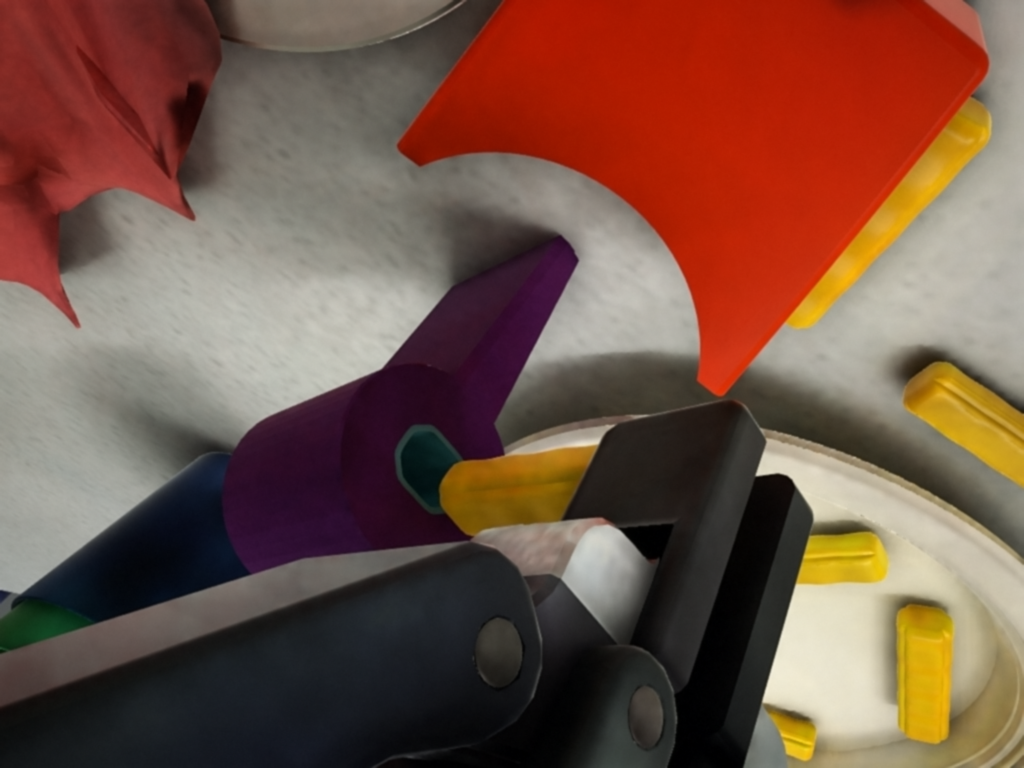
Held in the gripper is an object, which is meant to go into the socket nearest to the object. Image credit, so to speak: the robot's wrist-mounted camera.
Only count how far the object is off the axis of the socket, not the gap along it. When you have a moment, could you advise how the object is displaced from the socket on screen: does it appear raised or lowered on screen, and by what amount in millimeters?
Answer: Lowered, 6 mm
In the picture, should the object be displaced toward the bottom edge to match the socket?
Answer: No
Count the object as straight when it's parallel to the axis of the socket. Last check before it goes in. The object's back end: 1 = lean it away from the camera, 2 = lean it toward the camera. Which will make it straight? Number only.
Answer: 1
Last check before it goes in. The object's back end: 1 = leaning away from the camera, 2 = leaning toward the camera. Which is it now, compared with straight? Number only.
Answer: 2
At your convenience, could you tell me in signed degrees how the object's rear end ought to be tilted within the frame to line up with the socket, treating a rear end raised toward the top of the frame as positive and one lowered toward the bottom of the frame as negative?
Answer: +5°
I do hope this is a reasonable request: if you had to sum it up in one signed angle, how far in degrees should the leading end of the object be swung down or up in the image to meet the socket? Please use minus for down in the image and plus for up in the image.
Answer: -5°
